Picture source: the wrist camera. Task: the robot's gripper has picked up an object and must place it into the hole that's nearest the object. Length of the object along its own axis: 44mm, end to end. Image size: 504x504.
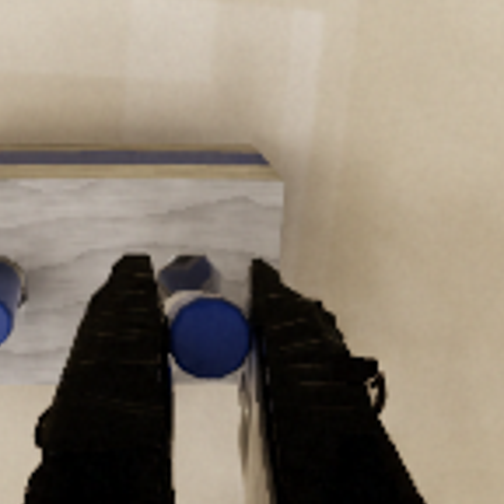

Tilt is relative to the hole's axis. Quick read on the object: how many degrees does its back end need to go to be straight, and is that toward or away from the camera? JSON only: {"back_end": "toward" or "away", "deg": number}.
{"back_end": "away", "deg": 18.8}
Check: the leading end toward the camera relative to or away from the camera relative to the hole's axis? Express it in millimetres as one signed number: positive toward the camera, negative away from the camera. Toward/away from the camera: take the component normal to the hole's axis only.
1.0
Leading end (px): (187, 320)
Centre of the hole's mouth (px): (189, 285)
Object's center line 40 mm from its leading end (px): (207, 336)
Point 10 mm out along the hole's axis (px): (195, 306)
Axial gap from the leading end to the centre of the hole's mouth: 17.1 mm
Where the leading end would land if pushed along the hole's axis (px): (177, 283)
